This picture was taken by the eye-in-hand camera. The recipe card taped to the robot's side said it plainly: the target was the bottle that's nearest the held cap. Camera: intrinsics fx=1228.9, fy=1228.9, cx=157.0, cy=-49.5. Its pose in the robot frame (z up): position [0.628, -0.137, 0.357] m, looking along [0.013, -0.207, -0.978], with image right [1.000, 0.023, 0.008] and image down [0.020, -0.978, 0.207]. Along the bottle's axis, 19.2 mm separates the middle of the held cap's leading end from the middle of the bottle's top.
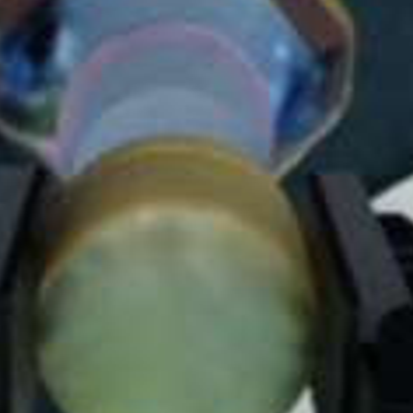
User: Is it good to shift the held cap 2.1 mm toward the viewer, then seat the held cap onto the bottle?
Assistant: Yes. It's already straight, so go ahead.

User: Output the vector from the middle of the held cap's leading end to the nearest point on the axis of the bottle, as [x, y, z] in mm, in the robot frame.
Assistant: [-0.2, 2.1, 0.0]

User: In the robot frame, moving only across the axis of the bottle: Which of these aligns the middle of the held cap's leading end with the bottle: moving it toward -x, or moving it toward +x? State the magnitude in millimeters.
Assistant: 0.2 mm -x

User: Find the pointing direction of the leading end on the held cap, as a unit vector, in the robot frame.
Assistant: [0.01, -0.02, -1.00]
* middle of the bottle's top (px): (169, 179)
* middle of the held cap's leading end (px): (173, 254)
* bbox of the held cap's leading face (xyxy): [45, 132, 301, 371]
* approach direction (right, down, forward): [-0.01, -0.21, 0.98]
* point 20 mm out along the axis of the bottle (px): (171, 241)
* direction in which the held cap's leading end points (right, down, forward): [0.00, -0.19, 0.98]
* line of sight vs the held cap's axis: 25°
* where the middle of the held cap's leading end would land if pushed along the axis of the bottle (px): (170, 193)
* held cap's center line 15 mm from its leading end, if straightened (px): (175, 314)
